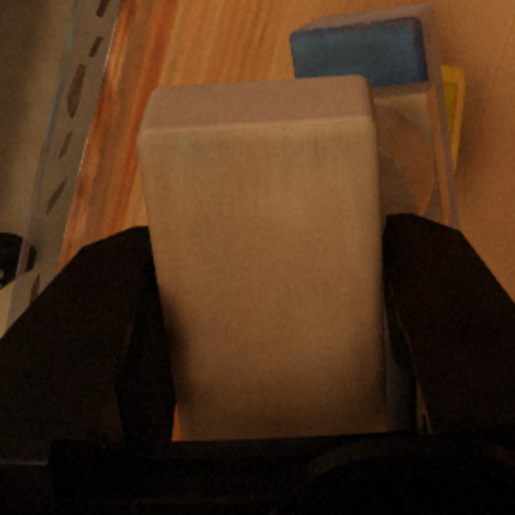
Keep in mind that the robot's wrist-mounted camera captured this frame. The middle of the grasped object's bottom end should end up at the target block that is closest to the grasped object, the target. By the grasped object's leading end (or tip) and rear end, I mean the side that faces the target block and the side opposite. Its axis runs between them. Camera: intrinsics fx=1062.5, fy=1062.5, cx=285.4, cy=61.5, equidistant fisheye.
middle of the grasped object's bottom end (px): (276, 275)
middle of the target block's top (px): (335, 212)
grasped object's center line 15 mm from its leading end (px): (274, 337)
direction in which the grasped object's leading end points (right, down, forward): [0.00, -0.37, 0.93]
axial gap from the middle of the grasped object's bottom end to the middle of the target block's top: 40.4 mm
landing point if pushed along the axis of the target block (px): (333, 198)
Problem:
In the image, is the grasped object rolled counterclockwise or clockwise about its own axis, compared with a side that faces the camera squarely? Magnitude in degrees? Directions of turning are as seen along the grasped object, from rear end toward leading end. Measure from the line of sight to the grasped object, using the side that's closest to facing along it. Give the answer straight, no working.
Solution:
counterclockwise, 5°
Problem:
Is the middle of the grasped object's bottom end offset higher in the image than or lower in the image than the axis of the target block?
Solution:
higher
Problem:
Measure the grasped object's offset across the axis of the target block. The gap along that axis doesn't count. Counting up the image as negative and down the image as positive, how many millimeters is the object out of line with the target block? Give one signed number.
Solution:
-2.7 mm
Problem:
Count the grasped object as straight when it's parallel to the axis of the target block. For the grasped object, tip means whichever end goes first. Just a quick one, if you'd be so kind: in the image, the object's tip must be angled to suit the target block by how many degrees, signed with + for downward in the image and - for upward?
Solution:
+13°
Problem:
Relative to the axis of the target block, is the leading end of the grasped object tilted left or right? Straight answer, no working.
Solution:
left
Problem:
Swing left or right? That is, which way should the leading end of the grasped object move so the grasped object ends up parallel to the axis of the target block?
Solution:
right
